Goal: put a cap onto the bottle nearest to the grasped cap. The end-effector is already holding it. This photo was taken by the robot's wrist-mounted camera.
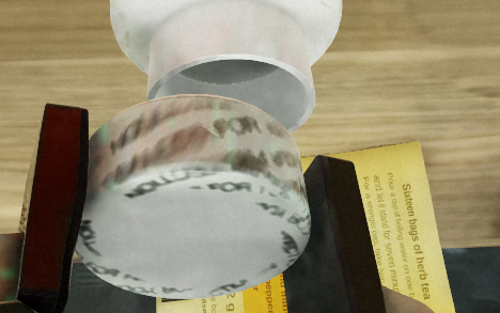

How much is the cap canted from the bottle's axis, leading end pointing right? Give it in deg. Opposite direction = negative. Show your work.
Leading end at x=191, y=163
10 mm back along its center line: x=193, y=209
If it were straight, that would be at x=192, y=214
The difference has a component of 0.7 px right
At about 5.84 px/mm, that's 0.7 / 5.84 = 0.1 mm
Its back end leans asin(0.1 / 10) = 1° that way, so its leading end points left
So: -1
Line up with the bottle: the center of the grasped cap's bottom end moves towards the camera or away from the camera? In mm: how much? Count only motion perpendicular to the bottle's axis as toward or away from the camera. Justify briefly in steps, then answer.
Leading end at x=191, y=163, bottle at x=230, y=106
Gap along the axis ≈ 10.5 mm
Pushed straight on, it lands at x=190, y=114
Its miss has a component of 6.4 px away from the camera
Scale that way ≈ 3.01 px/mm
Offset = 6.4 / 3.01 = 2.1 mm
So: 2.1 mm towards
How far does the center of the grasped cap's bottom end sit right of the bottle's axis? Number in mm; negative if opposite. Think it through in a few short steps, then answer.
Leading end at x=191, y=163, bottle at x=230, y=106
Gap along the axis ≈ 10.5 mm
Pushed straight on, it lands at x=190, y=114
Its miss has a component of 40.4 px left
Scale that way ≈ 5.41 px/mm
Offset = 40.4 / 5.41 = 7.5 mm
So: -7.5
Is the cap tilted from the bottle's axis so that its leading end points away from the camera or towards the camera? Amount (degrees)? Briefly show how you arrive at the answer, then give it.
If it were straight, the cap would be seen about 60° from end-on
It's seen about 51° from end-on
Its back end leans 60 - 51 = 9° towards the camera, so its leading end points away from the camera
So: 9 degrees away
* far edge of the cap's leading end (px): x=196, y=224
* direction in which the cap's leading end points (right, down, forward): [-0.06, -0.76, 0.65]
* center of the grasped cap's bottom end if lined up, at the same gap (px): x=233, y=156
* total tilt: 9 degrees
